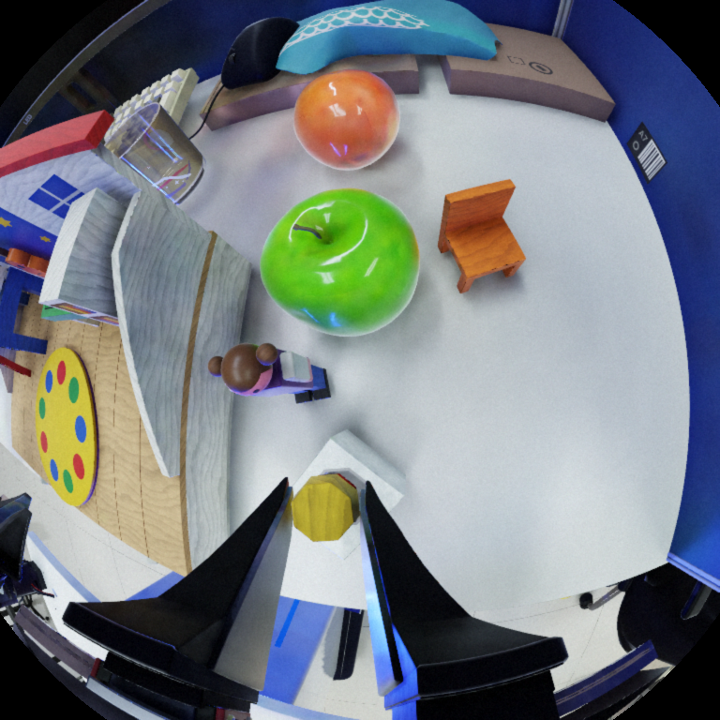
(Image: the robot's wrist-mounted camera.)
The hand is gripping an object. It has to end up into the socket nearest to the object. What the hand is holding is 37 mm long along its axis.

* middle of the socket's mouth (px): [340, 497]
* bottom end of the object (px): [331, 498]
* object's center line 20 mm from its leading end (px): [327, 505]
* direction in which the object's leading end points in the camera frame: [-0.01, 0.33, 0.94]
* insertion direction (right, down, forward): [0.16, 0.13, 0.98]
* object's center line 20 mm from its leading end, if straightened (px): [318, 515]
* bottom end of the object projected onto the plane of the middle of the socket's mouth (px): [342, 485]

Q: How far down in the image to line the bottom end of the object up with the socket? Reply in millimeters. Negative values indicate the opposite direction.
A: 6

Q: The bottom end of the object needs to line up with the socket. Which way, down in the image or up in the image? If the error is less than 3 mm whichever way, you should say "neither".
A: down

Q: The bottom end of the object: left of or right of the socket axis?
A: right

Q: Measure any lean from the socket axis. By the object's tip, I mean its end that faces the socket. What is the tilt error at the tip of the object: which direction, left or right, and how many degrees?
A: Left, 9°

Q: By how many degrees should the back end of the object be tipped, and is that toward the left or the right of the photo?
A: 9°, toward the left.

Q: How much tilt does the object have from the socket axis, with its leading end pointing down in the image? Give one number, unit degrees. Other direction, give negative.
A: 12

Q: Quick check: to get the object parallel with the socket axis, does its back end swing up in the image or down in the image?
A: down
